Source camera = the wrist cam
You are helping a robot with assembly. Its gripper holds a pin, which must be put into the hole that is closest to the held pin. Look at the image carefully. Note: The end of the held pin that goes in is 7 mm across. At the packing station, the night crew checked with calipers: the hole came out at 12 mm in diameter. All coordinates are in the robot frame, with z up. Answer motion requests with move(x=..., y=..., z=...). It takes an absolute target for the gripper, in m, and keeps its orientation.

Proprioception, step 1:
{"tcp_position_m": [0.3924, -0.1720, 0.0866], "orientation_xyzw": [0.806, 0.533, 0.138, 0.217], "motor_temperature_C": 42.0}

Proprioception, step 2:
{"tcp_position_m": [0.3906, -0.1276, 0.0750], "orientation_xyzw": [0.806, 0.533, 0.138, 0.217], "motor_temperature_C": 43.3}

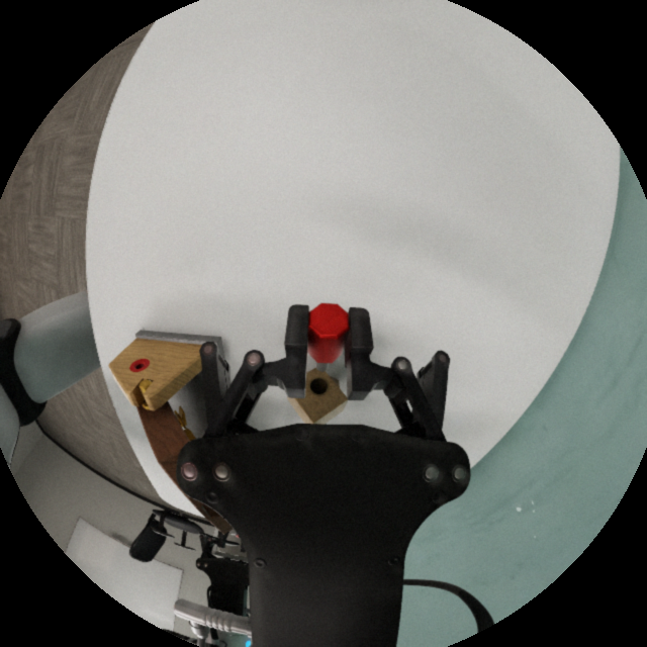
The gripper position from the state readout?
[0.3906, -0.1276, 0.0750]
